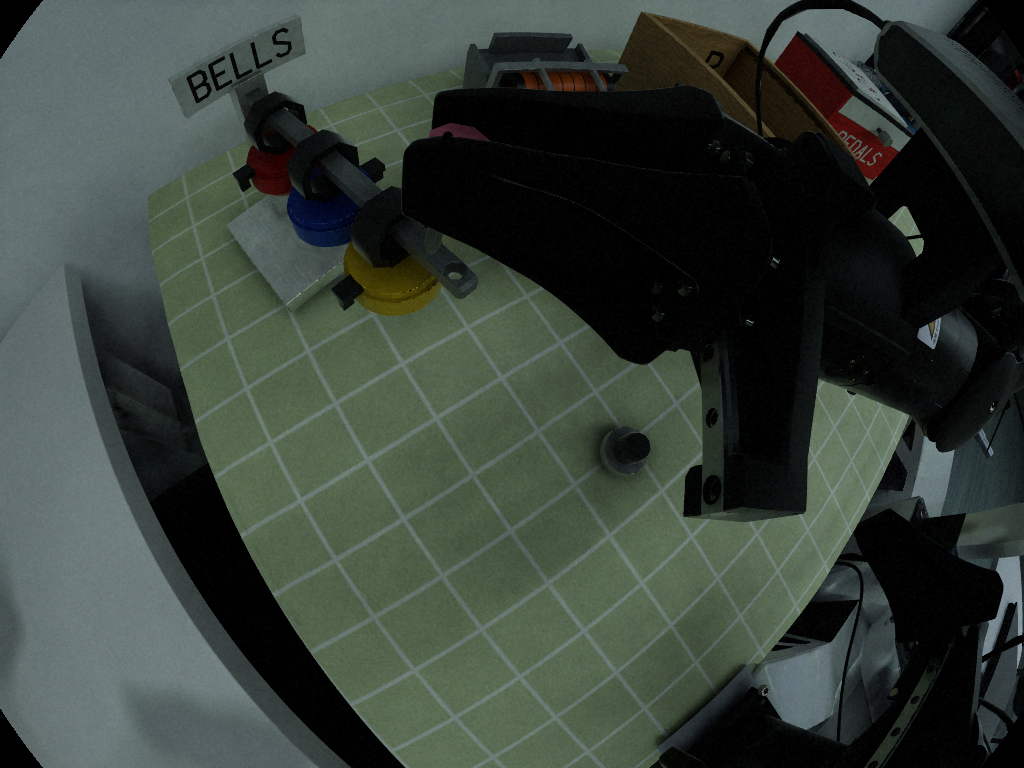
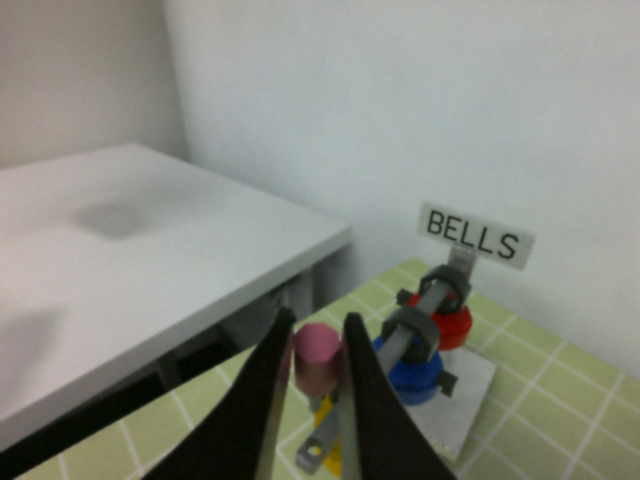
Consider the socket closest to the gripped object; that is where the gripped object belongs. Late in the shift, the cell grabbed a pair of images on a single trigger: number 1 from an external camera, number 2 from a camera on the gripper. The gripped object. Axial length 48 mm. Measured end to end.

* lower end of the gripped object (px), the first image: (430, 252)
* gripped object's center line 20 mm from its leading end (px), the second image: (315, 386)
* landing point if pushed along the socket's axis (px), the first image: (430, 267)
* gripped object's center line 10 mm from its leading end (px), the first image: (434, 234)
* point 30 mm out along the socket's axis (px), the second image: (315, 399)
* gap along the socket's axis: 9 mm
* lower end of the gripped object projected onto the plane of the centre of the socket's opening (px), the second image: (314, 424)
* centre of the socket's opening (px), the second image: (314, 446)
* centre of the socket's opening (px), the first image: (455, 270)
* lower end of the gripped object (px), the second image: (314, 411)
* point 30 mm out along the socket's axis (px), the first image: (462, 214)
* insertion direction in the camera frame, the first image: [-0.18, 0.30, 0.94]
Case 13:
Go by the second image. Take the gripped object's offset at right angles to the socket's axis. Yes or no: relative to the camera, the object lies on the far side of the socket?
Yes
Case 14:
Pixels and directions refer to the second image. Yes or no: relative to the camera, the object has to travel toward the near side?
Yes
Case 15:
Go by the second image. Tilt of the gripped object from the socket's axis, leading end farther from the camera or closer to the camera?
farther
